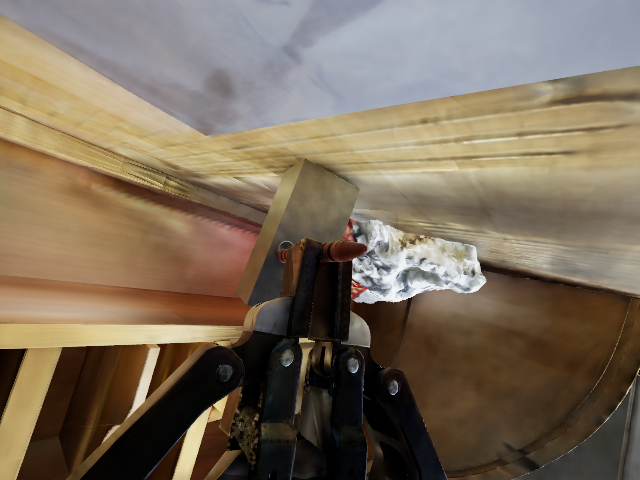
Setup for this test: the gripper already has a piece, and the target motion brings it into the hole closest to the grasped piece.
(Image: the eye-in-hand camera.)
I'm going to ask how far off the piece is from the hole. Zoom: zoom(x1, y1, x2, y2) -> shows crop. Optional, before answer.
zoom(230, 190, 330, 290)
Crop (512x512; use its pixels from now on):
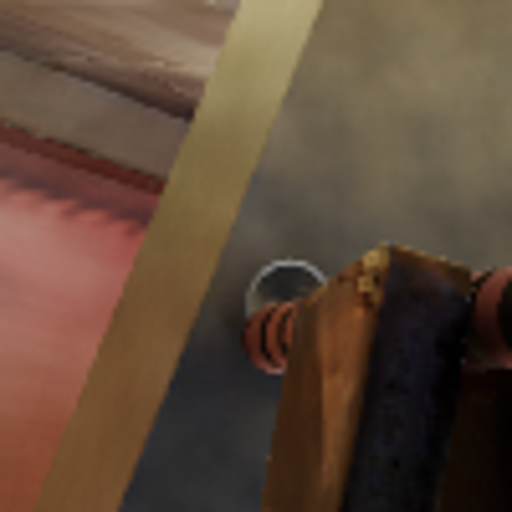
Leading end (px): (272, 339)
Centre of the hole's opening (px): (289, 304)
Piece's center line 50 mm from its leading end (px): (451, 323)
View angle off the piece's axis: 18°
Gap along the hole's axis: 1.2 mm
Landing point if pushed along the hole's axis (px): (269, 338)
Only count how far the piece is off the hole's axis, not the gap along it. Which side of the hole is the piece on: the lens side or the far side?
the lens side
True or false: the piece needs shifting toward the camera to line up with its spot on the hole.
False
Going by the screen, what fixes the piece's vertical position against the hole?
Bring it higher
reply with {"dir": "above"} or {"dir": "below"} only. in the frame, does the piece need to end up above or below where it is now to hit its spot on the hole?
{"dir": "above"}
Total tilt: 5°
